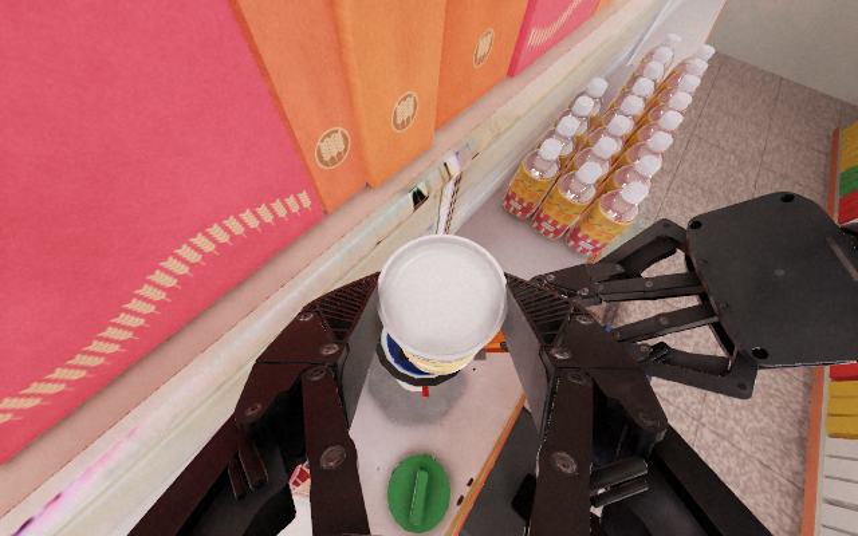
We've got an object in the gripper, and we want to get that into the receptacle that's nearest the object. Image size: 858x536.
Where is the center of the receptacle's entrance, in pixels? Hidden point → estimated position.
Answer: (424, 331)

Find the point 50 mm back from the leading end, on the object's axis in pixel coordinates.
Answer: (440, 315)

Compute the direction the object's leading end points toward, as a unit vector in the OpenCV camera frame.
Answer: [0.02, 0.41, 0.91]

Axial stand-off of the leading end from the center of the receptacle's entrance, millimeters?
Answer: Unclear from nearly end-on: probably 0 to 16 mm. A look from the side would help.

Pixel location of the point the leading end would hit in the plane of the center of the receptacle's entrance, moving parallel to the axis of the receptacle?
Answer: (439, 333)

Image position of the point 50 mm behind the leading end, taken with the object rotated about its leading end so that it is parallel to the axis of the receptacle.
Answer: (447, 314)

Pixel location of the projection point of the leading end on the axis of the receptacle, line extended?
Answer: (424, 330)

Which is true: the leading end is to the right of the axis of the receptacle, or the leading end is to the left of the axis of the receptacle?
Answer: right

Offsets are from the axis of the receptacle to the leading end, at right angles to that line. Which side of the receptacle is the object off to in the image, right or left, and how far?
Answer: Right, 11.6 mm

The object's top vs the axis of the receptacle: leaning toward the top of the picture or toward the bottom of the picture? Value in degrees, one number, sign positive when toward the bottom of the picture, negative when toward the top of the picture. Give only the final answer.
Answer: 1

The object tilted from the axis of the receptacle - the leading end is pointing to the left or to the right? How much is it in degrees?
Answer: right, 5°

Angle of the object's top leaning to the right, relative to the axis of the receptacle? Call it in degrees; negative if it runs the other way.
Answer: -5
